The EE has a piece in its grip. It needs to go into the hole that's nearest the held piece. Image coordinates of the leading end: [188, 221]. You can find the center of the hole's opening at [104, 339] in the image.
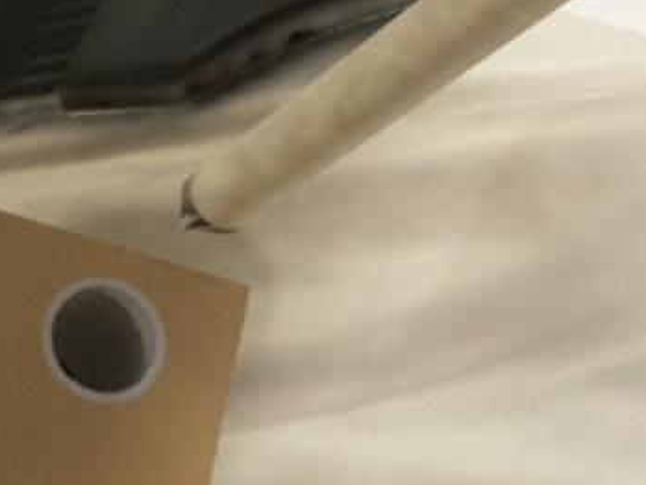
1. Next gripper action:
Tilt the piece's tail end 3° left, pivoting on its leading end. Move the piece 3 mm down in the image. Then slide it straight in.

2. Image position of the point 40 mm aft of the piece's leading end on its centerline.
[441, 39]

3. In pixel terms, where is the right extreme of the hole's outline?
[157, 341]

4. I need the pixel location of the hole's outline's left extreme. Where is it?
[50, 337]

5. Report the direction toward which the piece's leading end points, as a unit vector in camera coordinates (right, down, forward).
[-0.21, 0.28, 0.94]

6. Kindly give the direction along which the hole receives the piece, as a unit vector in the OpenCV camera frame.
[-0.17, 0.28, 0.94]

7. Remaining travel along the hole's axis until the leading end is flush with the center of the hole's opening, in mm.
23 mm

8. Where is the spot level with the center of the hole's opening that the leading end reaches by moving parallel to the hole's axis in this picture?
[98, 296]
